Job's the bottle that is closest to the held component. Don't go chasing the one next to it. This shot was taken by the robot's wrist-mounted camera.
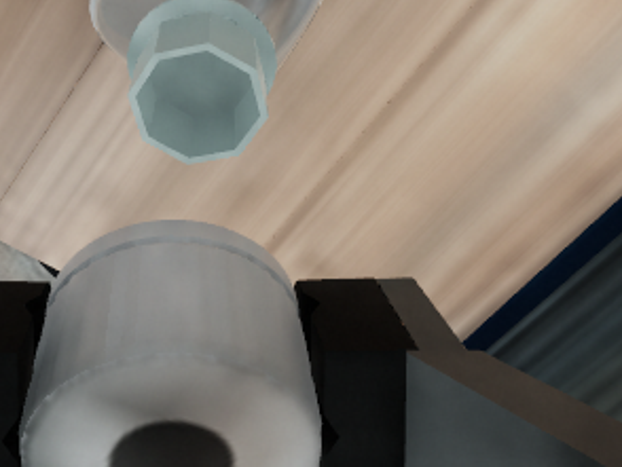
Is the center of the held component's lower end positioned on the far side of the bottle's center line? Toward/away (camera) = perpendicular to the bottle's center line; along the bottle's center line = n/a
yes

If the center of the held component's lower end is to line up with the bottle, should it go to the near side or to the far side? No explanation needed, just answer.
near side

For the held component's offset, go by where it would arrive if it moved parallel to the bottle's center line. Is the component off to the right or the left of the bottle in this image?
The left

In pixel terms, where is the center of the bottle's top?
(197, 106)

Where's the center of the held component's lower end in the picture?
(172, 315)

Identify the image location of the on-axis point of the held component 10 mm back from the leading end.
(172, 392)

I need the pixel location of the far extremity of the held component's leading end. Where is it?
(165, 401)

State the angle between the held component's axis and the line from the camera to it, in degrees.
49.7°

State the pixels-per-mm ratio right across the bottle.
5.4

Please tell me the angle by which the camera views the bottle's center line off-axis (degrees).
32.7°

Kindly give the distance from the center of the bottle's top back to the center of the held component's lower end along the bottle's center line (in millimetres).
41 mm

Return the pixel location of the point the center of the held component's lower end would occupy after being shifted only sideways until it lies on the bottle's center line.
(182, 288)

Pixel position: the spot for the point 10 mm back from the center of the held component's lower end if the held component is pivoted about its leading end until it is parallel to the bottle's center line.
(165, 391)

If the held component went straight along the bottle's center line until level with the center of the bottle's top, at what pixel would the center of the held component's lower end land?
(191, 127)

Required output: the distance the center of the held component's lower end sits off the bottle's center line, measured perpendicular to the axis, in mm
5 mm
